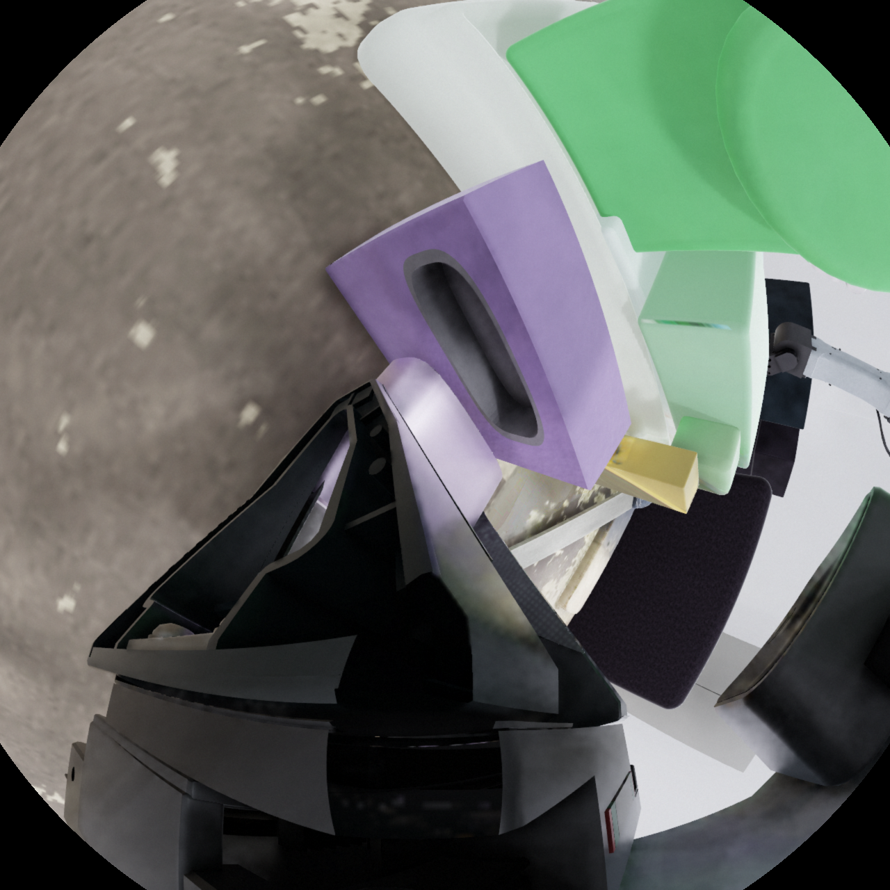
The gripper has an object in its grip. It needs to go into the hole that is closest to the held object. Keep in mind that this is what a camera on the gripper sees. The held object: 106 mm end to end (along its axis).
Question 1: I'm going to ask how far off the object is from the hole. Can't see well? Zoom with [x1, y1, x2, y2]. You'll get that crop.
[200, 140, 610, 550]
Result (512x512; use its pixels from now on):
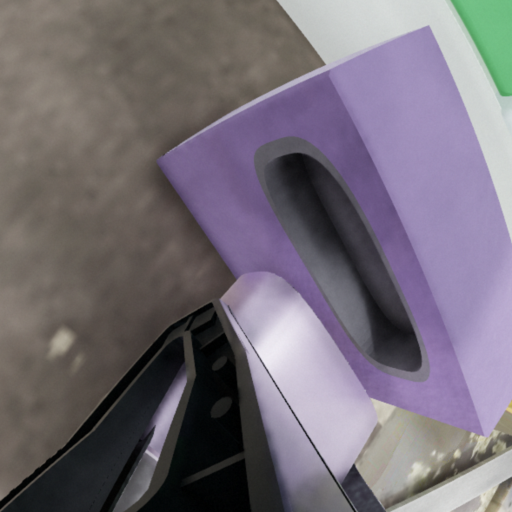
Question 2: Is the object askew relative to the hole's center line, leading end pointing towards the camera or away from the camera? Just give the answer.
Away
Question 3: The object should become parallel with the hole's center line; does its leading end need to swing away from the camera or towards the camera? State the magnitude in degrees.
Towards, 7°
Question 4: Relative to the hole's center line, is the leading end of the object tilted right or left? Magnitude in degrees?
Left, 7°
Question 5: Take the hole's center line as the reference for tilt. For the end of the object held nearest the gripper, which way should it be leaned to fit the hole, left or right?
left
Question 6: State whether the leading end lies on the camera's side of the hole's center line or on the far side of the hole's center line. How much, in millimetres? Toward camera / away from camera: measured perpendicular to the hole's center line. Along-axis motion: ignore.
Far side, 21.7 mm
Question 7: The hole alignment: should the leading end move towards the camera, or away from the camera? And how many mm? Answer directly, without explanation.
Towards, 21.7 mm
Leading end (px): [316, 352]
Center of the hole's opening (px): [347, 274]
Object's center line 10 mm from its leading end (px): [295, 383]
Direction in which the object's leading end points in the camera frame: [0.52, -0.75, 0.42]
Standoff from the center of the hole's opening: 8.9 mm
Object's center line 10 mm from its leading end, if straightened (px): [290, 381]
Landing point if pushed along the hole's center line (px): [339, 328]
